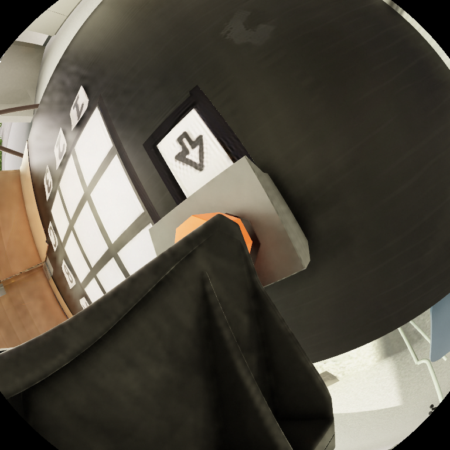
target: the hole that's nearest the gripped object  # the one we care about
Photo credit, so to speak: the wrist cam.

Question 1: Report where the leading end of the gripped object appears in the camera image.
(224,243)

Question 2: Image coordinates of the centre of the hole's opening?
(228,246)

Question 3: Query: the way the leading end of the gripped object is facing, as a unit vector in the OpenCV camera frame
[0.55, -0.12, 0.83]

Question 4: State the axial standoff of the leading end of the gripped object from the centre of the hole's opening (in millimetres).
3.7 mm

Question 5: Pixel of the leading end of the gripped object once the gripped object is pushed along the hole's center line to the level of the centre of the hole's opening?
(227,243)

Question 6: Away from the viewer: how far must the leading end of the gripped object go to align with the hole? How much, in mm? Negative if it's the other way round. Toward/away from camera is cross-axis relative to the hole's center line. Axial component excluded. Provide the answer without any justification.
-0.3

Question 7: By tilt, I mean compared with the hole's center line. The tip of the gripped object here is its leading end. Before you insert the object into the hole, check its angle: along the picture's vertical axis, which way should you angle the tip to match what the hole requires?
Down

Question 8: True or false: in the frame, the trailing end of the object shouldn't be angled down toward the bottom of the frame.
True

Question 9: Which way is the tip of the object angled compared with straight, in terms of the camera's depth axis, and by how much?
Toward the camera, 6°

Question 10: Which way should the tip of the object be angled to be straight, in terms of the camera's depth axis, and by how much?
Away from the camera, 6°

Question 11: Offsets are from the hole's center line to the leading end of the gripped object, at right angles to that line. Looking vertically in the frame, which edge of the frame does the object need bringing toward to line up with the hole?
The bottom edge

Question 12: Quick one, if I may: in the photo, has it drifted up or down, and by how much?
Up, 1.5 mm
